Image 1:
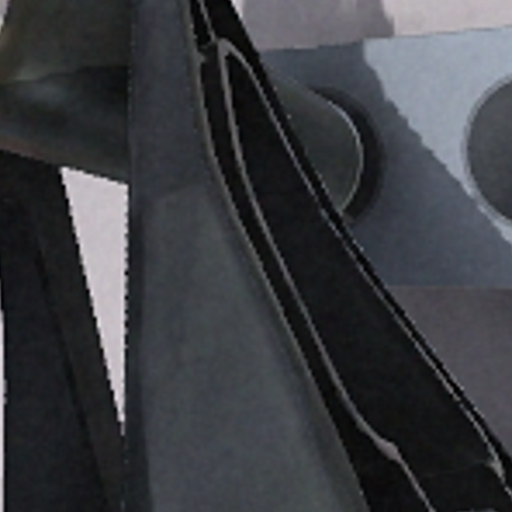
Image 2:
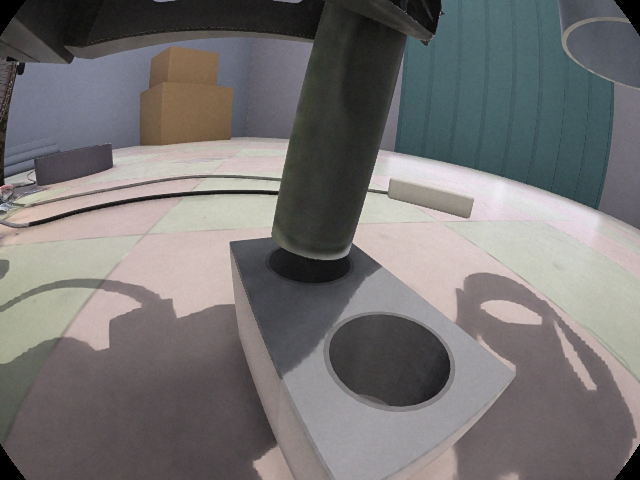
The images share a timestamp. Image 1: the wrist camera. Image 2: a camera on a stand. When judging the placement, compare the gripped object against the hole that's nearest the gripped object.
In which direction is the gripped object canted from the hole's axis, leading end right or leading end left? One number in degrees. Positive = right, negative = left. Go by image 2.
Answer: -8.6
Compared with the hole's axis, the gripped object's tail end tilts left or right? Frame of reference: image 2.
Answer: Right
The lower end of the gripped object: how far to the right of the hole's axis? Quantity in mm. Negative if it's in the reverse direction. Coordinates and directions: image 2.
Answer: -0.1
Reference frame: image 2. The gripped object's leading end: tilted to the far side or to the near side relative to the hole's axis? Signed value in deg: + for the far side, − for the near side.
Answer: -0.6
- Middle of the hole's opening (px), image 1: [313, 162]
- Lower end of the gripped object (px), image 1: [297, 162]
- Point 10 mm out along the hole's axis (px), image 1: [289, 161]
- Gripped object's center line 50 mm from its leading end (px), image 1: [156, 101]
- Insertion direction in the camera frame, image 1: [0.47, 0.12, 0.87]
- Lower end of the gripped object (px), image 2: [310, 240]
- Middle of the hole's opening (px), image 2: [309, 260]
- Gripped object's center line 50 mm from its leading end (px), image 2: [354, 64]
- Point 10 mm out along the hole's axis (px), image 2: [312, 229]
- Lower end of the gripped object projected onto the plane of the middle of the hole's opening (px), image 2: [309, 260]
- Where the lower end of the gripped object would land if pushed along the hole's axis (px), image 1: [313, 162]
